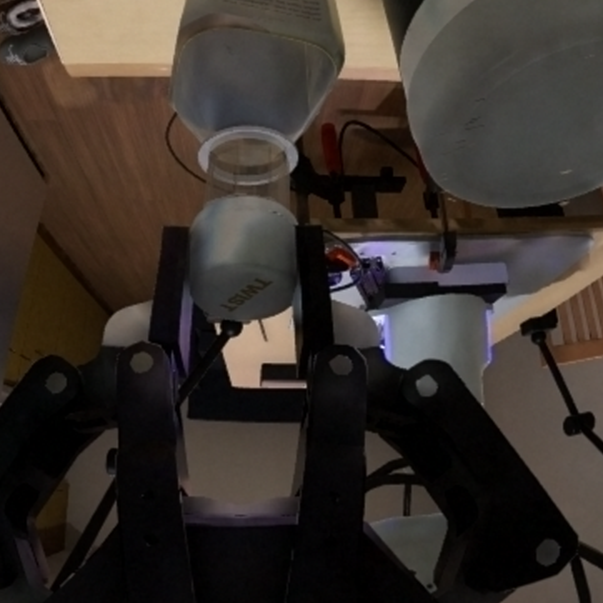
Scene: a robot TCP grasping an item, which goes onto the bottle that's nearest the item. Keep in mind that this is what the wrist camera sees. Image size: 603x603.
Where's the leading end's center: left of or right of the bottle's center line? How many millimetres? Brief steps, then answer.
Leading end at (244, 233), bottle at (245, 215)
Gap along the axis ≈ 6.3 mm
Pushed straight on, it lands at (245, 214)
Its miss has a component of 0.2 px left
Scale that way ≈ 3.34 px/mm
Offset = 0.2 / 3.34 = 0.1 mm
Answer: left, 0.1 mm
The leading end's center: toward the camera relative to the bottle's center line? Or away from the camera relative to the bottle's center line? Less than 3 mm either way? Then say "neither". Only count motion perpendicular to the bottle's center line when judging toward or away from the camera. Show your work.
Leading end at (244, 233), bottle at (245, 215)
Gap along the axis ≈ 6.3 mm
Pushed straight on, it lands at (245, 214)
Its miss has a component of 0.3 px toward the camera
Scale that way ≈ 1.55 px/mm
Offset = 0.3 / 1.55 = 0.2 mm
Answer: neither
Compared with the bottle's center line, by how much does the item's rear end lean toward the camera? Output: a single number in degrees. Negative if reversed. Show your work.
If it were straight, the item would be seen about 65° from end-on
It's seen about 50° from end-on
Its rear end leans 65 - 50 = 15° toward the camera, so its leading end points away from the camera
Answer: 15
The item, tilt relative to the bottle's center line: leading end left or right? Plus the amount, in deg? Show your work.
Leading end at (244, 233)
20 mm back along its center line: (243, 290)
If it were straight, that would be at (242, 298)
The difference has a component of 1.2 px right
At about 3.7 px/mm, that's 1.2 / 3.7 = 0.3 mm
Its rear end leans asin(0.3 / 20) = 1° that way, so its leading end points left
Answer: left, 1 deg
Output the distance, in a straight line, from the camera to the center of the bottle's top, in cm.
14.9 cm
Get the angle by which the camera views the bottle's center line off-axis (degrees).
62 deg
